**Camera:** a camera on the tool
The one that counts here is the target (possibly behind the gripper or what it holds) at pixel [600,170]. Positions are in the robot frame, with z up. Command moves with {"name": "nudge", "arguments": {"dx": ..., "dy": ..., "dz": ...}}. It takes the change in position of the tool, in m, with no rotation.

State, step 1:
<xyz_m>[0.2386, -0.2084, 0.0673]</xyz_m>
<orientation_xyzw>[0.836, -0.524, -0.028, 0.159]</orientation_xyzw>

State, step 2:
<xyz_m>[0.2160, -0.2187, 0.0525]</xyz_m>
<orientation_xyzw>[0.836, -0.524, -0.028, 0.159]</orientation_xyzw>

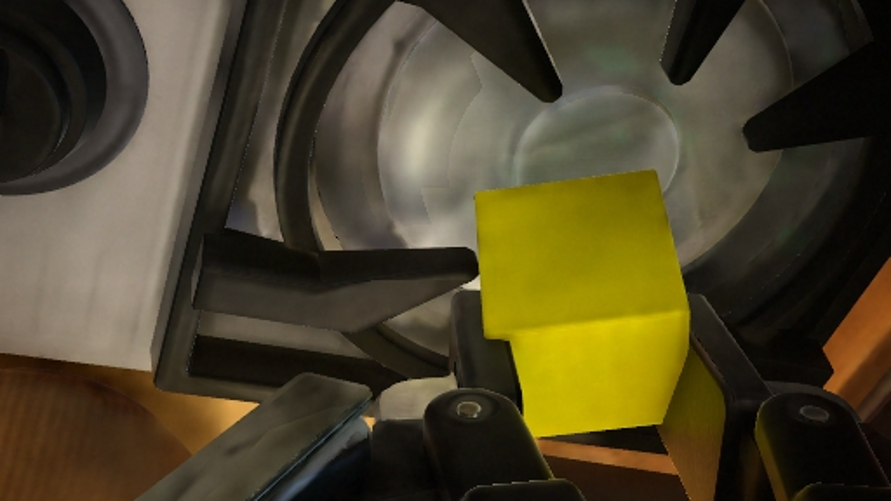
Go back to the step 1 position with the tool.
{"name": "nudge", "arguments": {"dx": 0.0226, "dy": 0.0103, "dz": 0.0148}}
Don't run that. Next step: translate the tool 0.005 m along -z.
{"name": "nudge", "arguments": {"dx": 0.0000, "dy": 0.0000, "dz": -0.0050}}
